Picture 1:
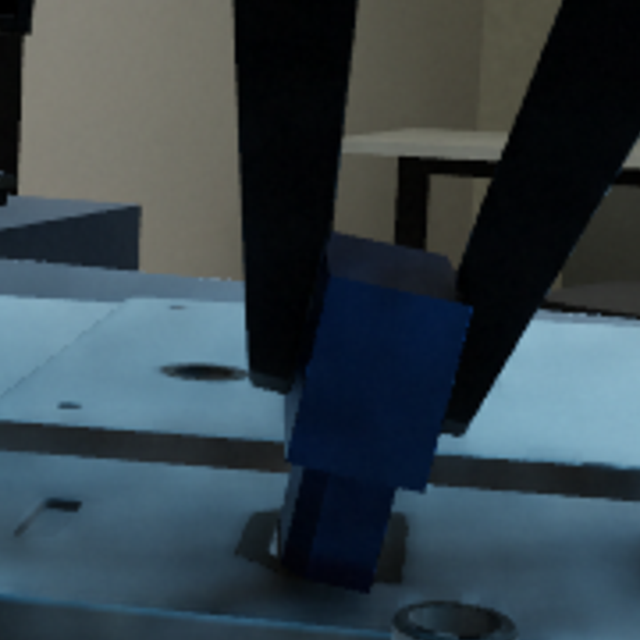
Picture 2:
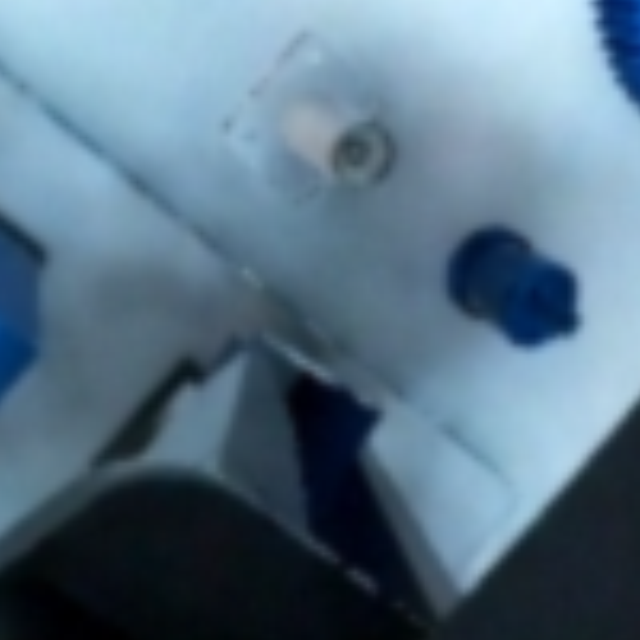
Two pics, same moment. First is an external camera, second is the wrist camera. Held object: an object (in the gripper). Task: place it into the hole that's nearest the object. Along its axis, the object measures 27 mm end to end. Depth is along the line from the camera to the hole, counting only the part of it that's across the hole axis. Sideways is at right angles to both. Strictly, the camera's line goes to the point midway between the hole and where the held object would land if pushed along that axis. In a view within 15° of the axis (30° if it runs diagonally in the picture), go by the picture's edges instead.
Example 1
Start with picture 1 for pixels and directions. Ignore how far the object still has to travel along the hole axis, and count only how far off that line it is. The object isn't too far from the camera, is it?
No, it isn't.
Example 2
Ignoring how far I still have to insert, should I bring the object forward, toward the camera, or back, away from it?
I should bring it back.
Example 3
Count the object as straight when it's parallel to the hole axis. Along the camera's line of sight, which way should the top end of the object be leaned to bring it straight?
Away from the camera
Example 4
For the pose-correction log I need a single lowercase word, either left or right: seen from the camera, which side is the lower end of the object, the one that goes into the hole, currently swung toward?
left
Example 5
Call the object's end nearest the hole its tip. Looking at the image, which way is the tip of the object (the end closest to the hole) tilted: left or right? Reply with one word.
left
